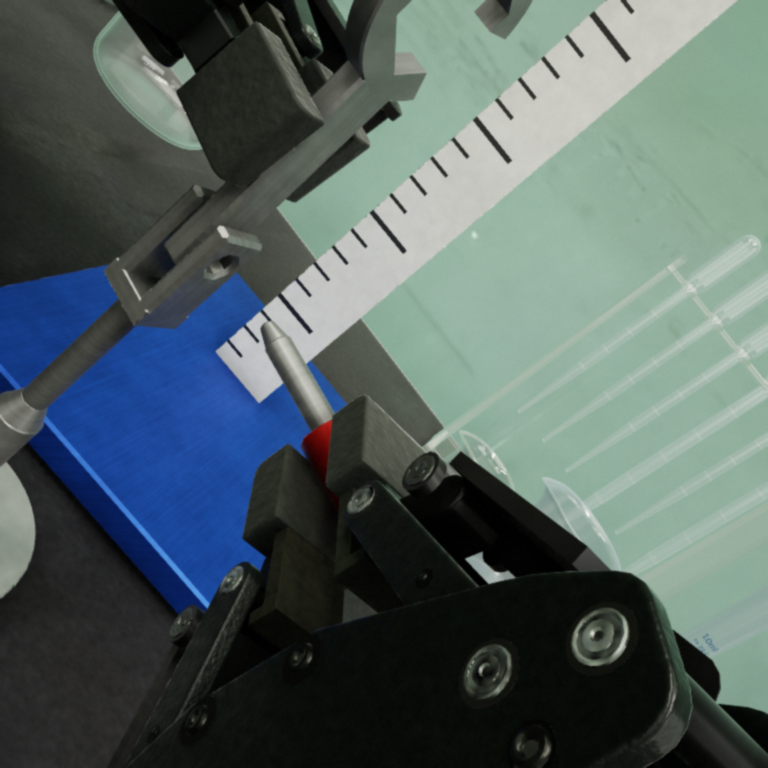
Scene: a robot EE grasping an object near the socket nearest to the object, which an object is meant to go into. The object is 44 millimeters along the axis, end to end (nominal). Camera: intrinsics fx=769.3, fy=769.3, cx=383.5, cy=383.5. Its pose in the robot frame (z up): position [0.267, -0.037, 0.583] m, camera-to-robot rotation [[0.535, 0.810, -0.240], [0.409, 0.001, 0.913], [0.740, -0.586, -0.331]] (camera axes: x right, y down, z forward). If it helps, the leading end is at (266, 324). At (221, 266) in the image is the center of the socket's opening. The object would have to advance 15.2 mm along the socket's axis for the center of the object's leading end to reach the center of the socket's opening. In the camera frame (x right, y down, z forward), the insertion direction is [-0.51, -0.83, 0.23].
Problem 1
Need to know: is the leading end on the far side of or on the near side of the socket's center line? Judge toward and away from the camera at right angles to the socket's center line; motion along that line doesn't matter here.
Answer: Near side
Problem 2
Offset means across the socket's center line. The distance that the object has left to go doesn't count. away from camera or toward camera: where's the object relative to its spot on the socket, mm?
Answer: toward camera, 3.0 mm
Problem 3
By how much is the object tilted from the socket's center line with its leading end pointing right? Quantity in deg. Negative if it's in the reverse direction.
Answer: 1
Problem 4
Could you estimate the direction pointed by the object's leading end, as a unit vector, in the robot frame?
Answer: [-1.00, 0.00, 0.04]
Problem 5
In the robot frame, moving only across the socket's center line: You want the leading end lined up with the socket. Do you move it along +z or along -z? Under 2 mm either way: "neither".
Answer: -z
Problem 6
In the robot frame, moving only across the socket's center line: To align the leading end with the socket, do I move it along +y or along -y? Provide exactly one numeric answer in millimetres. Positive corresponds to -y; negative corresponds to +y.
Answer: -2.0
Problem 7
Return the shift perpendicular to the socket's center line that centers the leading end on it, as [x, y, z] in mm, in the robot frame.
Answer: [-0.1, 2.0, -2.9]
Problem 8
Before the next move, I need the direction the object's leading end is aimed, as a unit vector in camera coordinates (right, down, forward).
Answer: [-0.50, -0.83, 0.22]
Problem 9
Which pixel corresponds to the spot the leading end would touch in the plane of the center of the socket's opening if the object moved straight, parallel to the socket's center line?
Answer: (225, 255)
